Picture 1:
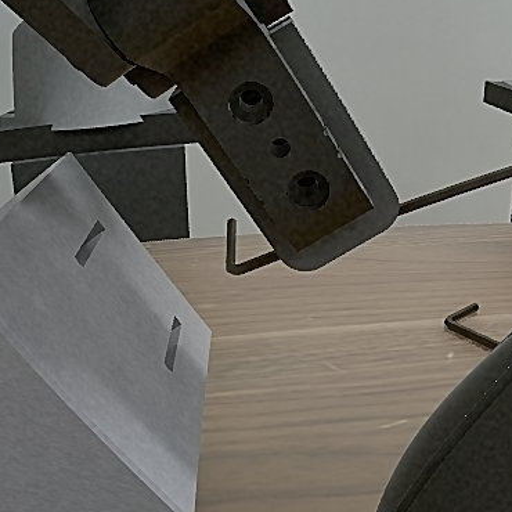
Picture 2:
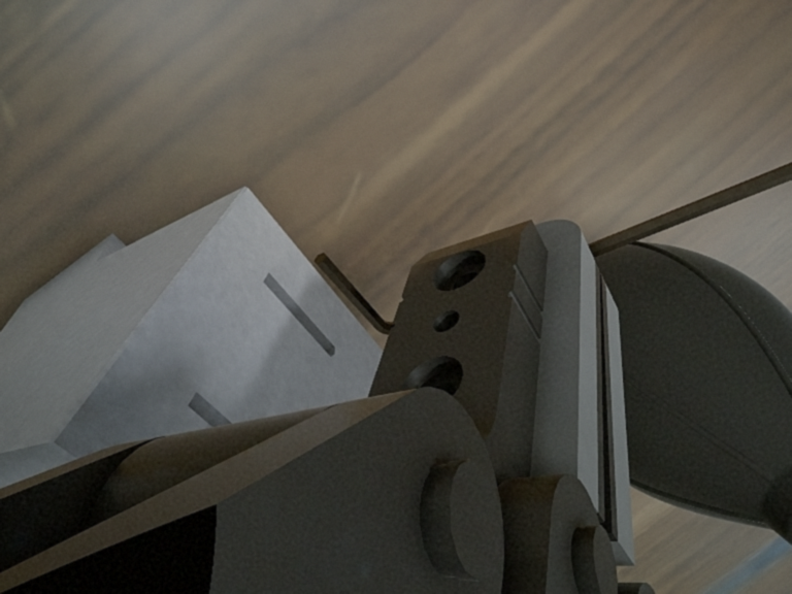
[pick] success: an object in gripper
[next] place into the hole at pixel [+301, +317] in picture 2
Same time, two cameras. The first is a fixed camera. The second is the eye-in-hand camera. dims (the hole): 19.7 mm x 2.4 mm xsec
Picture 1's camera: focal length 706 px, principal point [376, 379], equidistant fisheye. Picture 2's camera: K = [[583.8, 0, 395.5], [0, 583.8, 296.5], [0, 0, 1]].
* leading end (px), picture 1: [224, 249]
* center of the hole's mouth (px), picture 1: [173, 342]
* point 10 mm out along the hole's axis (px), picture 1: [214, 315]
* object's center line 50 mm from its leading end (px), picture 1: [475, 157]
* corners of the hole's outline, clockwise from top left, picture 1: [174, 315], [181, 323], [171, 373], [163, 364]
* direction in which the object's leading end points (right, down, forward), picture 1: [-0.94, 0.34, 0.06]
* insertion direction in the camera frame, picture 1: [-0.86, 0.49, 0.15]
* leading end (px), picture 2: [349, 302]
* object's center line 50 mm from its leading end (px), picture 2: [719, 142]
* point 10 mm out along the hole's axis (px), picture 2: [346, 303]
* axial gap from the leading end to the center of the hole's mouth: 1.78 cm
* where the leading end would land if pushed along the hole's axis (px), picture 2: [262, 329]
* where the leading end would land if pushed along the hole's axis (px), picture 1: [151, 298]
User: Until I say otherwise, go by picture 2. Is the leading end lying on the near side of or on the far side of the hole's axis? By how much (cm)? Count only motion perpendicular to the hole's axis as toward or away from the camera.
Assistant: near side, 0.99 cm
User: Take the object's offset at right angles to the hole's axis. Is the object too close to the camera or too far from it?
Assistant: Too close
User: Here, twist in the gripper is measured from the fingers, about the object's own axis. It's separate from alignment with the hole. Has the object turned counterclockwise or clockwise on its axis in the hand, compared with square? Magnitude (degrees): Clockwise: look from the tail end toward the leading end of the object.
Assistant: counterclockwise, 10°
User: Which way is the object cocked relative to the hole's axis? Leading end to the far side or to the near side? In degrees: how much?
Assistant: near side, 10°
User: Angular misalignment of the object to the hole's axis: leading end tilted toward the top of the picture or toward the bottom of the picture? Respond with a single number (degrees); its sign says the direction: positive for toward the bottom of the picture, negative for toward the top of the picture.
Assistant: 5
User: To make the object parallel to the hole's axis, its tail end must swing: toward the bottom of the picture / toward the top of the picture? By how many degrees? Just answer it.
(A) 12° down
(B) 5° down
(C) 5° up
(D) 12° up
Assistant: B
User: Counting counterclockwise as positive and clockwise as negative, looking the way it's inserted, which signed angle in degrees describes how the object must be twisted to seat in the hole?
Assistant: -11°
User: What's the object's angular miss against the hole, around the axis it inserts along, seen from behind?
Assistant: 11 degrees counterclockwise
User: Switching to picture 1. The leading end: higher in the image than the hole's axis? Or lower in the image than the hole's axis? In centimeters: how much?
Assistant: higher, 0.95 cm
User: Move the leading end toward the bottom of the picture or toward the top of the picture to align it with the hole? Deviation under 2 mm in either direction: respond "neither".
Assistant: down
